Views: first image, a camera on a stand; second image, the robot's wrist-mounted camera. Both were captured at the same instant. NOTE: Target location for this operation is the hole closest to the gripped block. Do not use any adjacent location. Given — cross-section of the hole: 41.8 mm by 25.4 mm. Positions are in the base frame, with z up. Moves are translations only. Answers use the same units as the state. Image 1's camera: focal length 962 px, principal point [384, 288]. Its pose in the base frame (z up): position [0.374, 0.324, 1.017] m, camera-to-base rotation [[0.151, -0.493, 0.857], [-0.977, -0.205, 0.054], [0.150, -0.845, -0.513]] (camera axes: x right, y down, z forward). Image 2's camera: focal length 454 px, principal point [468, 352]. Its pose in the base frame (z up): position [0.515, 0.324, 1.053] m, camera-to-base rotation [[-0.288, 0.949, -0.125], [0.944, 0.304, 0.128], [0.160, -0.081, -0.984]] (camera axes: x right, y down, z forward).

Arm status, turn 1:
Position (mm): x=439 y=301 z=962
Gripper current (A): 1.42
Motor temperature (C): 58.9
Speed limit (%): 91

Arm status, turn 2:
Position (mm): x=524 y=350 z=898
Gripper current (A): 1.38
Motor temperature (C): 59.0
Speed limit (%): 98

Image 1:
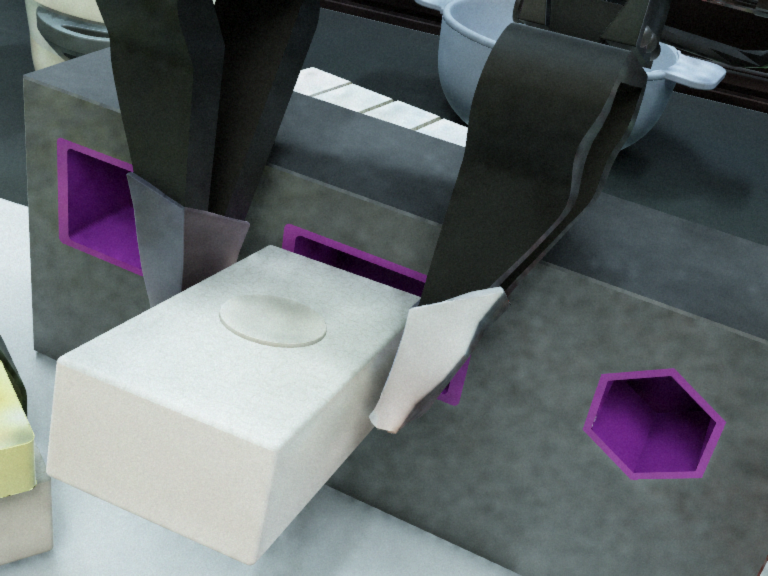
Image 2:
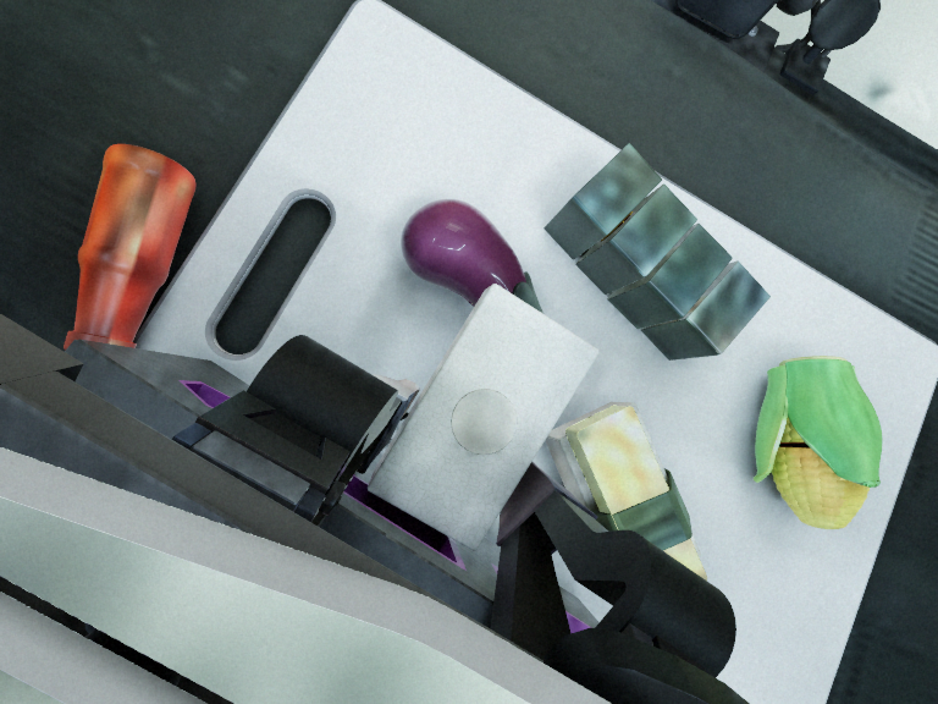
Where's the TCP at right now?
x=524 y=350 z=898
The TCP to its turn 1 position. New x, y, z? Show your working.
Now at x=524 y=350 z=898
Move by x=-85 y=-49 z=64
x: 524 - 85 = 439
y: 350 - 49 = 301
z: 898 + 64 = 962
Final answer: x=439 y=301 z=962
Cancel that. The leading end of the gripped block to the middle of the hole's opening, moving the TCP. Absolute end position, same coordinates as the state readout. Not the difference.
x=528 y=343 z=897
